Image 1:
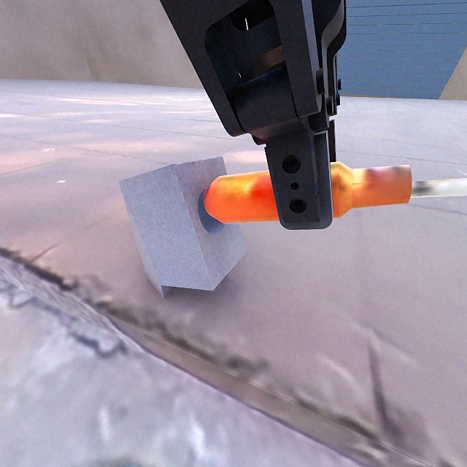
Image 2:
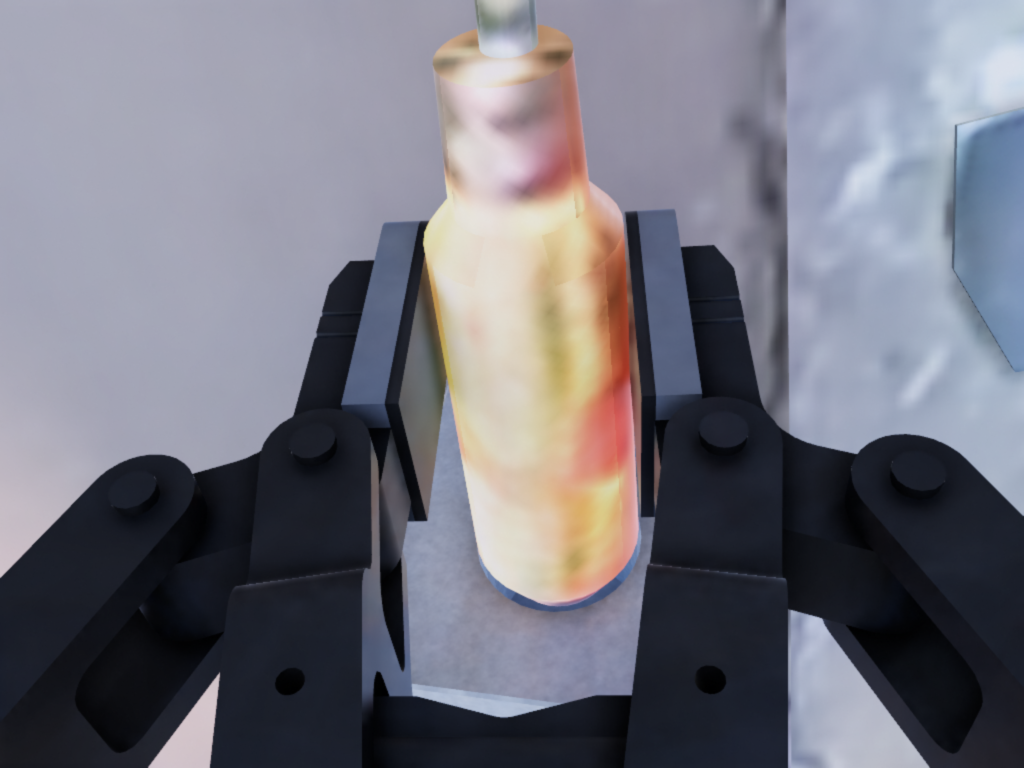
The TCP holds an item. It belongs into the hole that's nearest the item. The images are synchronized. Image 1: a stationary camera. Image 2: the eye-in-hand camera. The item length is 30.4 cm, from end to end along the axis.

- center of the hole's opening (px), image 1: (213, 211)
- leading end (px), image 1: (211, 201)
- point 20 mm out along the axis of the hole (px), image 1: (239, 207)
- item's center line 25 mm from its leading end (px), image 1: (247, 198)
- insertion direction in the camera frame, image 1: [-0.86, 0.05, 0.51]
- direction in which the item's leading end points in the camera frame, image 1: [-0.87, -0.02, 0.49]
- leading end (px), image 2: (560, 562)
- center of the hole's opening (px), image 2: (558, 536)
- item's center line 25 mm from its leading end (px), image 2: (550, 469)
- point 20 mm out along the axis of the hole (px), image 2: (548, 470)
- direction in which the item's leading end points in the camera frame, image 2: [0.10, 0.73, 0.68]
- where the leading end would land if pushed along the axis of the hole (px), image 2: (561, 569)
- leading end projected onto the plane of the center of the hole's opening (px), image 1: (208, 201)
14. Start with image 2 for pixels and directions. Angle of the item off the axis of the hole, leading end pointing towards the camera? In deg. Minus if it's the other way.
4
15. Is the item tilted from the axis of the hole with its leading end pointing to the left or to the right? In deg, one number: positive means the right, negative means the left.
-2
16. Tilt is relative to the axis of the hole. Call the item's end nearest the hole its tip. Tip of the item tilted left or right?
Left
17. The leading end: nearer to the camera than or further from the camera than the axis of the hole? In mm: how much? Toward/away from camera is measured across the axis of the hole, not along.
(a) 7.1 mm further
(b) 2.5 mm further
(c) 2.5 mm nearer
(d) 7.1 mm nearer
d
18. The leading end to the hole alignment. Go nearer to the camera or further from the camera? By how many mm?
further, 7.1 mm
